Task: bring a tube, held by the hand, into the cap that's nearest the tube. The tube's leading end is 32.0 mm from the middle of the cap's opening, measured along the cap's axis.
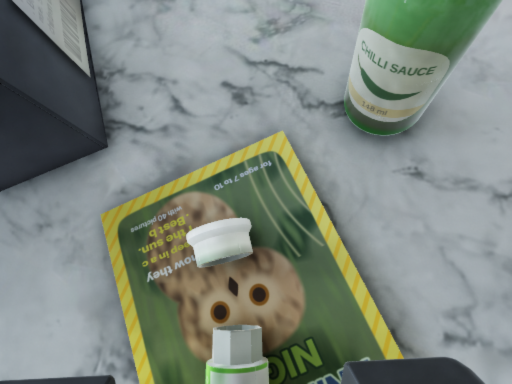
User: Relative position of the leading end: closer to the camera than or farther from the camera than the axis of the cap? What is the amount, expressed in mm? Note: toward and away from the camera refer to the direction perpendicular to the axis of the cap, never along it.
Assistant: Hard to tell from this view: probably between 8.0 mm closer and 13.0 mm farther. I'd look again from closer, or from another side.
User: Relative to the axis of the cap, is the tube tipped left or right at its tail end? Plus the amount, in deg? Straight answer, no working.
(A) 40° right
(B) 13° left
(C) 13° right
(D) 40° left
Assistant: B
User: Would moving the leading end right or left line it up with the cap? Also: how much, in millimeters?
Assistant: Right, 1.8 mm
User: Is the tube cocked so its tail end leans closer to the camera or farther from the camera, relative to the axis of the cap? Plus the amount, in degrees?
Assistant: 0°
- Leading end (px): (237, 327)
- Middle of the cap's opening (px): (225, 260)
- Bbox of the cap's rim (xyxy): [201, 253, 249, 266]
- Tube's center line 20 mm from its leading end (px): (237, 375)
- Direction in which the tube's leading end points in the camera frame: [-0.03, -0.94, 0.33]
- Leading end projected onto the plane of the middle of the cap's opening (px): (222, 261)
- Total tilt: 13°
